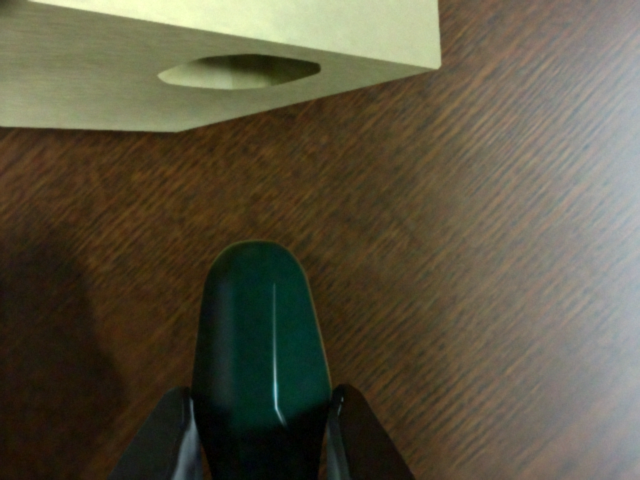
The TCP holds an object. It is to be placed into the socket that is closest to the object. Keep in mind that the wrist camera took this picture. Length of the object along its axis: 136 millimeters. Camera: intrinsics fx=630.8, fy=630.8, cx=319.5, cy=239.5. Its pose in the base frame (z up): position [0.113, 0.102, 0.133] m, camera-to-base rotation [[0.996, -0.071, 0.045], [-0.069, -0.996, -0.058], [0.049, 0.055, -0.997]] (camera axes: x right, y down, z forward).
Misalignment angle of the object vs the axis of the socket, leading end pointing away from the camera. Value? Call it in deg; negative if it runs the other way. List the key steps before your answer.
If it were straight, the object would be seen about 93° from end-on
It's seen about 89° from end-on
Its tail end leans 93 - 89 = 4° nearer to the camera, so its leading end points further from the camera
=> 4
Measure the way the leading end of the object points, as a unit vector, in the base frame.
[0.02, 1.00, -0.07]
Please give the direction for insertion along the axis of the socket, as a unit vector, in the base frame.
[0.00, 1.00, 0.00]
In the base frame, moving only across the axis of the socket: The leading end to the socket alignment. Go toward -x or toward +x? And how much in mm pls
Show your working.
Move to the right ≈ -0.1 mm, along [1.00, 0.00, -0.06]
Move further from the camera ≈ -4.5 mm, along [-0.06, 0.00, -1.00]
x: -0.1 × 1.0 + -4.5 × -0.06 = 0.2 mm
=> +x, 0.2 mm
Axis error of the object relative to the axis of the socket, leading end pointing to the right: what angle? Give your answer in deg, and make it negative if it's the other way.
1
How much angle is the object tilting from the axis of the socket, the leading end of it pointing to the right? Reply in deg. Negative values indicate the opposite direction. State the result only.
1
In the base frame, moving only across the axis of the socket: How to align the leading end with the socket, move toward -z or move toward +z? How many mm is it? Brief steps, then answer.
Move to the right ≈ -0.1 mm, along [1.00, 0.00, -0.06]
Move further from the camera ≈ -4.5 mm, along [-0.06, 0.00, -1.00]
z: -0.1 × -0.06 + -4.5 × -1.0 = 4.5 mm
=> +z, 4.5 mm
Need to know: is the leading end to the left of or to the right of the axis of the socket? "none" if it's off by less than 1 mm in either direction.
none
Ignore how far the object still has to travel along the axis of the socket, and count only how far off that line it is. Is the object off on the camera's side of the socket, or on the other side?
the other side
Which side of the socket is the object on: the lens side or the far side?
the far side
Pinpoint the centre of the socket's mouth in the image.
(240, 73)
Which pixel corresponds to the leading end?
(253, 239)
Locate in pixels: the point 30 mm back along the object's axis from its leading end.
(264, 441)
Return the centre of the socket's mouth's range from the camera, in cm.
9.2 cm
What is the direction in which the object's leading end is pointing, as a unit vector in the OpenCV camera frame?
[-0.06, -1.00, 0.01]
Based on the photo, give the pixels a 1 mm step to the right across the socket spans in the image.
7.2
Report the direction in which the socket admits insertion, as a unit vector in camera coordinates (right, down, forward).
[-0.07, -1.00, -0.06]
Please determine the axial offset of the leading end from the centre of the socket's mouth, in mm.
23.4 mm
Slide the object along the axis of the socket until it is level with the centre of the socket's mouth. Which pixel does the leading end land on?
(241, 80)
